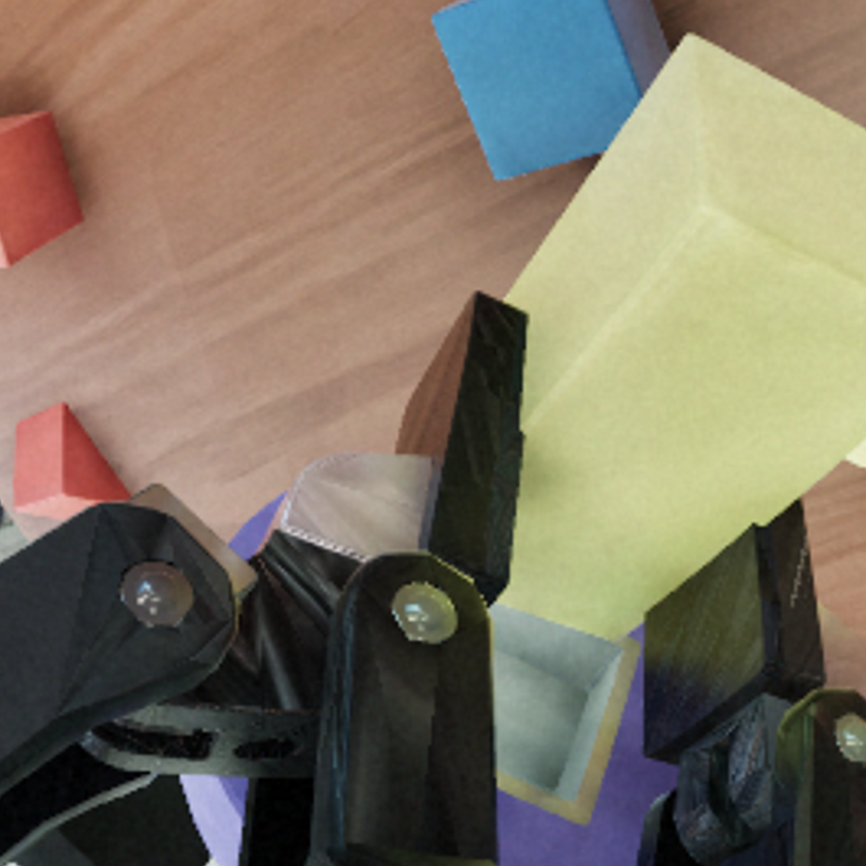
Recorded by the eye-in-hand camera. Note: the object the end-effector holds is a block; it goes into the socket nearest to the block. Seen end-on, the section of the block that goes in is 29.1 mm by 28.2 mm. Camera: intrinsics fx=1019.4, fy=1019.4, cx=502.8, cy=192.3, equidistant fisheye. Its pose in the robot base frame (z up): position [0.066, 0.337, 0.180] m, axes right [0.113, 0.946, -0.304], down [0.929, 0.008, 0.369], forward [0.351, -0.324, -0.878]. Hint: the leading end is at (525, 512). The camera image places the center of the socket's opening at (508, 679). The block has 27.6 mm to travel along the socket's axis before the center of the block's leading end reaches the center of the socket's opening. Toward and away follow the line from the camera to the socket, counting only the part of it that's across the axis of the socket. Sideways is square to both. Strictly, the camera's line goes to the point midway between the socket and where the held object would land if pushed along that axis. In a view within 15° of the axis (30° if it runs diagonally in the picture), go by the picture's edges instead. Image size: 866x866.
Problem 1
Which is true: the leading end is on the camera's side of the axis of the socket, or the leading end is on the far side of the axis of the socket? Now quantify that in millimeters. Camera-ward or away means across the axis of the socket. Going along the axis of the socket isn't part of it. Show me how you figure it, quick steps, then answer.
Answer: Leading end at (525, 512), socket at (508, 679)
Gap along the axis ≈ 27.6 mm
Pushed straight in, it lands at (458, 633)
Its miss has a component of 14.2 px away from the camera
Scale that way ≈ 5.42 px/mm
Offset = 14.2 / 5.42 = 2.6 mm
Answer: 2.6 mm to the far side
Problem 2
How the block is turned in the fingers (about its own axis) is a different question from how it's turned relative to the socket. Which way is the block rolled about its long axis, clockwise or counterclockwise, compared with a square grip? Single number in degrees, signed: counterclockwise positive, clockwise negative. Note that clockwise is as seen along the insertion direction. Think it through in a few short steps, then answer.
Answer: Across its leading end, its midline runs from (421, 473) to (622, 547)
Square in the fingers, that would run from (422, 471) to (622, 549)
So it's rolled about 1° counterclockwise
Answer: +1
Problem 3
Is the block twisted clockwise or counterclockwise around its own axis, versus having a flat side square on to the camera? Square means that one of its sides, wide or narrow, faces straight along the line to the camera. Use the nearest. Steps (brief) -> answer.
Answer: Across its leading end, its midline runs from (421, 473) to (622, 547)
Square to the camera, that would run from (443, 436) to (608, 588)
So it's rolled about 29° counterclockwise
Answer: counterclockwise
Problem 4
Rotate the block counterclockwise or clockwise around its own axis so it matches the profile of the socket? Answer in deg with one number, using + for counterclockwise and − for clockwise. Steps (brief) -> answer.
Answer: Across its leading end, its midline runs from (421, 473) to (622, 547)
Matched to the socket, that would run from (430, 451) to (617, 570)
So it's rolled about 15° counterclockwise
Answer: -15
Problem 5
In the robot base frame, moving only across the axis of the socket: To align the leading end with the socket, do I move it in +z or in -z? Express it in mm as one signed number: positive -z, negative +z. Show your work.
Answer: Move right ≈ 9.4 mm, along [0.45, 0.89, 0.09]
Move away from the camera ≈ -2.6 mm, along [0.04, 0.08, -1.00]
z: 9.4 × 0.09 + -2.6 × -1.0 = 3.4 mm
Answer: -3.4
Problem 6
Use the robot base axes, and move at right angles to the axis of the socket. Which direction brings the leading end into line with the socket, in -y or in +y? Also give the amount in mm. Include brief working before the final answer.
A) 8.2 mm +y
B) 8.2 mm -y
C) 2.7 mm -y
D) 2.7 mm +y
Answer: Move right ≈ 9.4 mm, along [0.45, 0.89, 0.09]
Move away from the camera ≈ -2.6 mm, along [0.04, 0.08, -1.00]
y: 9.4 × 0.89 + -2.6 × 0.08 = 8.2 mm
Answer: A
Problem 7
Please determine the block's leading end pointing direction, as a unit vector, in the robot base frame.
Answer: [0.80, -0.59, -0.12]
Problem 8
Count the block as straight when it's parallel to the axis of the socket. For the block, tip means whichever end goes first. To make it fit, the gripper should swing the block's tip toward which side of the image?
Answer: Right
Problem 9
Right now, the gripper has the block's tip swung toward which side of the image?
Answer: Left
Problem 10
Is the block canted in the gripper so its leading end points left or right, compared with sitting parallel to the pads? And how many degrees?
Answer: 1° left
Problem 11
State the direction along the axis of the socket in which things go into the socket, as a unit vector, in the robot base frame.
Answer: [0.89, -0.46, 0.00]
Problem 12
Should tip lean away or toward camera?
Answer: toward
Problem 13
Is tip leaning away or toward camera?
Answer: away
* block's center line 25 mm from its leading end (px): (629, 401)
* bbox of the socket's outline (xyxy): [374, 565, 624, 804]
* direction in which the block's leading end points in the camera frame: [-0.44, 0.69, 0.58]
